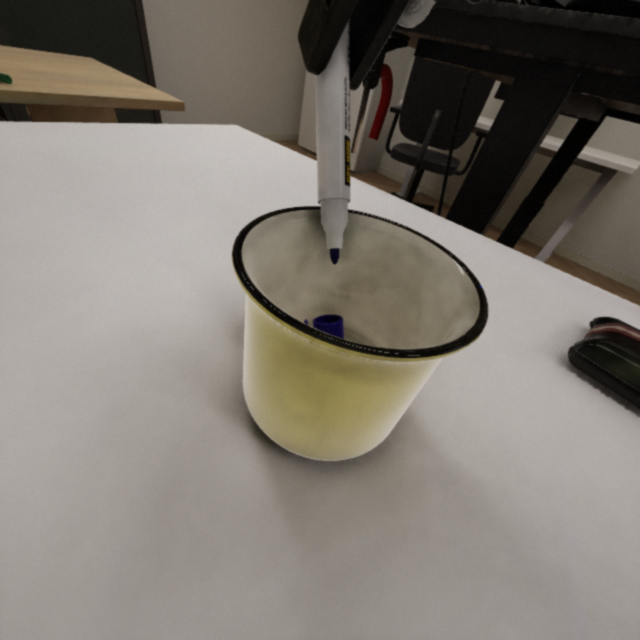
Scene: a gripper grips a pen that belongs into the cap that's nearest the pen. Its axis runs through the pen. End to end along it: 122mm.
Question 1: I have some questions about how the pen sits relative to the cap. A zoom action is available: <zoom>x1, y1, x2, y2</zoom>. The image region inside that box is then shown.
<zoom>250, 180, 420, 350</zoom>
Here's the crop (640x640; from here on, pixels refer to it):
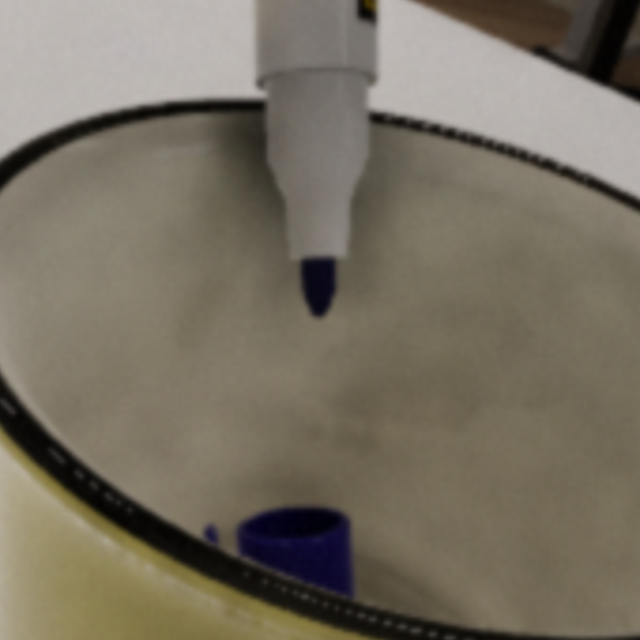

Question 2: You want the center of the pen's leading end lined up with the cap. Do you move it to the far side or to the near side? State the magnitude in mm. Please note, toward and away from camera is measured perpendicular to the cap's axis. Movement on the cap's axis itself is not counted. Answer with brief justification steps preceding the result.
Leading end at (319, 318), cap at (292, 523)
Gap along the axis ≈ 26.9 mm
Pushed straight in, it lands at (334, 518)
Its miss has a component of 1.1 px to the far side
Scale that way ≈ 2.28 px/mm
Offset = 1.1 / 2.28 = 0.5 mm
Answer: 0.5 mm to the near side

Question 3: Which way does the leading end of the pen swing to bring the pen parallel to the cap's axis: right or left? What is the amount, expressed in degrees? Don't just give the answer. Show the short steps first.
Leading end at (319, 318)
30 mm back along its center line: (316, 69)
If it were straight, that would be at (300, 64)
The difference has a component of 16.4 px right
At about 8.3 px/mm, that's 16.4 / 8.3 = 2.0 mm
Its rear end leans asin(2.0 / 30) = 4° that way, so its leading end points left
Answer: 4° right

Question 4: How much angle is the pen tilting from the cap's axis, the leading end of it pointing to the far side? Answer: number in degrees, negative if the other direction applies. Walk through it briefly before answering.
If it were straight, the pen would be seen about 83° from end-on
It's seen about 91° from end-on
Its rear end leans 91 - 83 = 8° to the far side, so its leading end points to the near side
Answer: -8
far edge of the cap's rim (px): (292, 508)
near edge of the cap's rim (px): (293, 539)
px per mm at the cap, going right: 7.4
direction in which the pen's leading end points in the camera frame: [0.02, 0.98, 0.18]
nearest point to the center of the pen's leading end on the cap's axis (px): (275, 323)
